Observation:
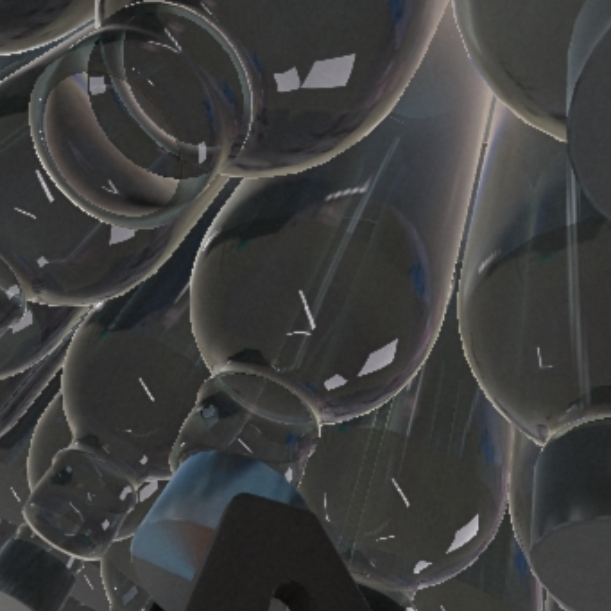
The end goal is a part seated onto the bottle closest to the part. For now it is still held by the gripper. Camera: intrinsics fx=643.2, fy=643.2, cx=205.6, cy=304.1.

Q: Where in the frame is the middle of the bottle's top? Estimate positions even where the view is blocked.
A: [227, 483]
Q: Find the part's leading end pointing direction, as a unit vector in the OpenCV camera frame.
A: [0.41, -0.47, 0.78]
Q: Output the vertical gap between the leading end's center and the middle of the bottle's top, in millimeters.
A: 4
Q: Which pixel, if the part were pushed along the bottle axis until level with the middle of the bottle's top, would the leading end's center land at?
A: [248, 493]
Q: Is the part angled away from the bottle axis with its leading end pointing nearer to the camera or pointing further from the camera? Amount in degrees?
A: 10 deg further
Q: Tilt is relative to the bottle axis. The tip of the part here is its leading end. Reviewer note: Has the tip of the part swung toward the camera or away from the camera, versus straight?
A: The tip has swung 10° away from the camera.
